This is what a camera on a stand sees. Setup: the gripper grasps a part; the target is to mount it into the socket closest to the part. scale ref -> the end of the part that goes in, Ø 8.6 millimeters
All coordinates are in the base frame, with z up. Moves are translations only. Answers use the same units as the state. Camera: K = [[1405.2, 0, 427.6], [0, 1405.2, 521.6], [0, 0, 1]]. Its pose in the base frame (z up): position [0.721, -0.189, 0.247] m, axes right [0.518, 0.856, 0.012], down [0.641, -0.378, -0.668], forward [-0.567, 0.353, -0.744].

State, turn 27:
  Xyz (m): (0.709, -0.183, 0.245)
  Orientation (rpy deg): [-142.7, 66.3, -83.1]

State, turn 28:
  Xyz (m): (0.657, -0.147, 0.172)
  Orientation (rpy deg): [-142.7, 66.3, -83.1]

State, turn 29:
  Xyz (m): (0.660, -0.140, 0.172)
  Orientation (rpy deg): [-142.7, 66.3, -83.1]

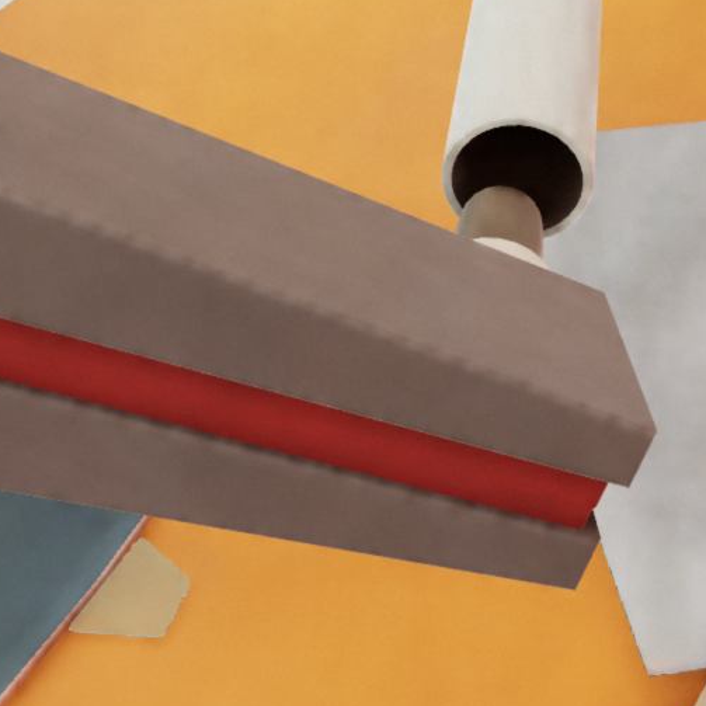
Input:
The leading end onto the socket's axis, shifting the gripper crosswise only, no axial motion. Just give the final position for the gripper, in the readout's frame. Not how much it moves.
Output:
(0.661, -0.139, 0.175)
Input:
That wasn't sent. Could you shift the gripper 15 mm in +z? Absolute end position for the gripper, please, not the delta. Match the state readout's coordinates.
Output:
(0.660, -0.140, 0.187)
